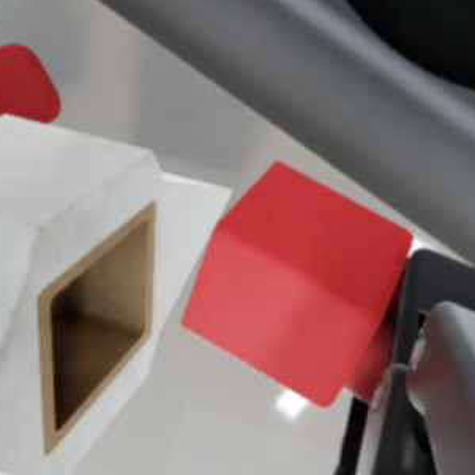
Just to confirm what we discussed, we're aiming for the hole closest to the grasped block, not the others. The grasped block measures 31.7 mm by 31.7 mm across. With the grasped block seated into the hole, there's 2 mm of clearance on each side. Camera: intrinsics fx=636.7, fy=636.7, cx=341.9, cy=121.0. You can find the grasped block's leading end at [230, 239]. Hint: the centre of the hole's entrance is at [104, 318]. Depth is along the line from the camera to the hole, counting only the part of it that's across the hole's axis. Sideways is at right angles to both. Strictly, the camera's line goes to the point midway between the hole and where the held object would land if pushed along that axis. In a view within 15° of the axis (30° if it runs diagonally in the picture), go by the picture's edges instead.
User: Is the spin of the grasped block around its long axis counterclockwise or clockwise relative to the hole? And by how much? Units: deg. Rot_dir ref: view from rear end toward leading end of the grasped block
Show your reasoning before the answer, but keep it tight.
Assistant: Across its leading end, its midline runs from [213, 285] to [249, 188]
Matched to the hole, that would run from [210, 288] to [252, 185]
So it's rolled about 5° counterclockwise
Answer: counterclockwise, 5°

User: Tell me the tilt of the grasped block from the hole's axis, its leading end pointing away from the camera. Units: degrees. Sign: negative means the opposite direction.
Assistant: -9

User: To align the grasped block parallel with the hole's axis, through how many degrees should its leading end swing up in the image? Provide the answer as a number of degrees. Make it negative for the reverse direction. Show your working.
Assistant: Leading end at [230, 239]
30 mm back along its center line: [343, 302]
If it were straight, that would be at [353, 272]
The difference has a component of 29.9 px down in the image
At about 4.54 px/mm, that's 29.9 / 4.54 = 6.6 mm
Its rear end leans asin(6.6 / 30) = 13° that way, so its leading end points up in the image
Answer: -13
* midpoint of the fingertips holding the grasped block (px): [425, 313]
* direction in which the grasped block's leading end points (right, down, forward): [-0.88, -0.46, 0.12]
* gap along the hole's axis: 23.9 mm
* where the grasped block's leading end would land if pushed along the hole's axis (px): [139, 214]
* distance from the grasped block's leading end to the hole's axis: 25.0 mm
